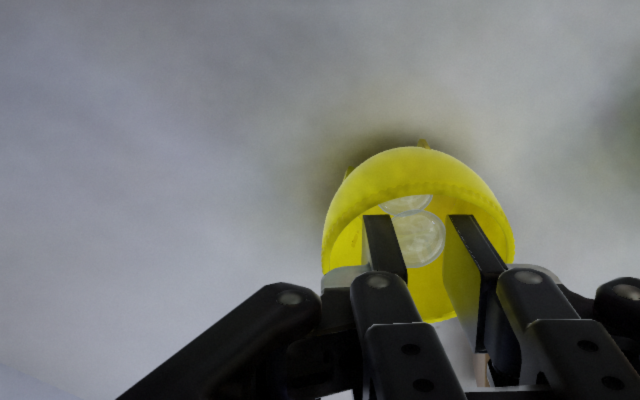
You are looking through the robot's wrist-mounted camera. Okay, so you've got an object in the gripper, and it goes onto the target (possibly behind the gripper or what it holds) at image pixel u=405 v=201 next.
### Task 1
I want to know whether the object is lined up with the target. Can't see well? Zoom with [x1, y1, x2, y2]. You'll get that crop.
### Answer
[300, 130, 470, 300]
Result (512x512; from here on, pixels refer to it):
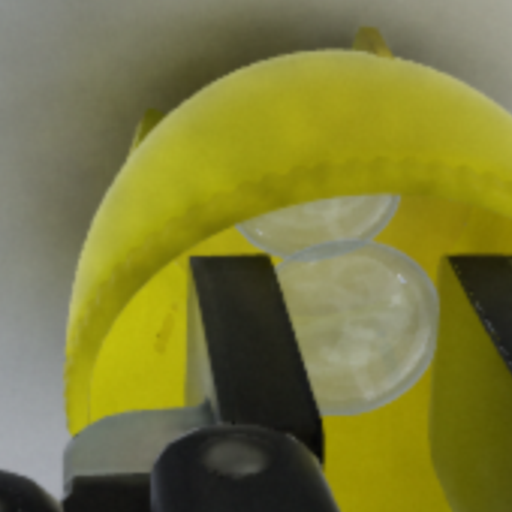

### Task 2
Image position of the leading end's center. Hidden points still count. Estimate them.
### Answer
[336, 311]

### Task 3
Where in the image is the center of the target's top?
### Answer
[318, 214]

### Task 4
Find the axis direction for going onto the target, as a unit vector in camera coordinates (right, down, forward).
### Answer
[-0.01, -0.63, 0.78]

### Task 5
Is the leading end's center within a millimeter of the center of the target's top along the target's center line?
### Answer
no

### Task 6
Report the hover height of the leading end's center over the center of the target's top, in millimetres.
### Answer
25.5 mm

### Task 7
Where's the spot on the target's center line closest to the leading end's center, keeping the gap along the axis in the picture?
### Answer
[349, 377]

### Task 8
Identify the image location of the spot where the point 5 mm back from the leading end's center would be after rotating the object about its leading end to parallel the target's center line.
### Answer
[343, 347]

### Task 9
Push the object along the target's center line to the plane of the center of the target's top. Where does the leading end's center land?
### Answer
[306, 150]

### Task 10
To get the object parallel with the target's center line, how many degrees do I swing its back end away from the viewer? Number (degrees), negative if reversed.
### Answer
1

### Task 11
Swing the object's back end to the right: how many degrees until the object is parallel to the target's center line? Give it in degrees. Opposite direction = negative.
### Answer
-2

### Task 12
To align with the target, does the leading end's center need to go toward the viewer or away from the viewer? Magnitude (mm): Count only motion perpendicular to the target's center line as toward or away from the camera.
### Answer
away, 9.0 mm
